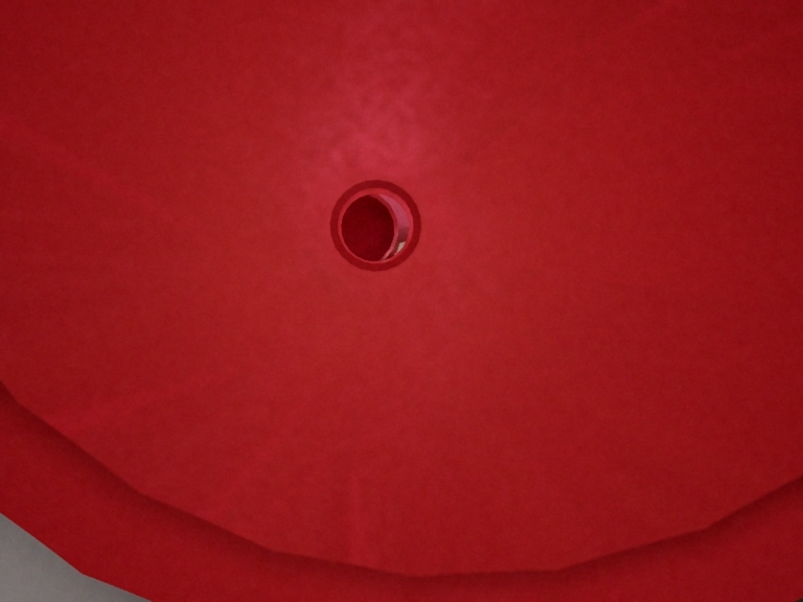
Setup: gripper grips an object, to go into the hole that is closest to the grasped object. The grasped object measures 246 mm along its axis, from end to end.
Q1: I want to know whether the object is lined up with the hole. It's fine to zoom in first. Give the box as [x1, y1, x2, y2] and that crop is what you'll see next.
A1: [270, 150, 480, 360]
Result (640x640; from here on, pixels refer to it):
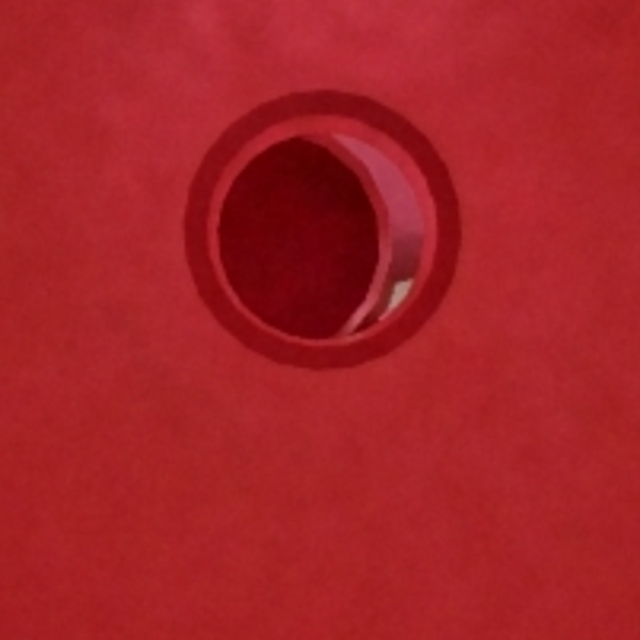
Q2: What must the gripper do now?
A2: Move the object 4.4 mm left. Then push it straight in.
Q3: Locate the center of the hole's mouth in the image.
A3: [270, 241]
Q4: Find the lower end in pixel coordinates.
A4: [320, 236]
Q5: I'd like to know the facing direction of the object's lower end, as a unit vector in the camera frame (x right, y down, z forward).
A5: [-0.04, -0.07, 1.00]
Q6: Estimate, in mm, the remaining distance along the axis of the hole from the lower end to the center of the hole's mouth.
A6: Can't tell exactly from nearly end-on: roughly 0 to 13 mm. A look from the side would settle it.
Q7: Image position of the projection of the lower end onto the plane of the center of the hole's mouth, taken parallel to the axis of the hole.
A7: [319, 237]
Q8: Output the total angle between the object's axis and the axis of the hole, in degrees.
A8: 1 degree
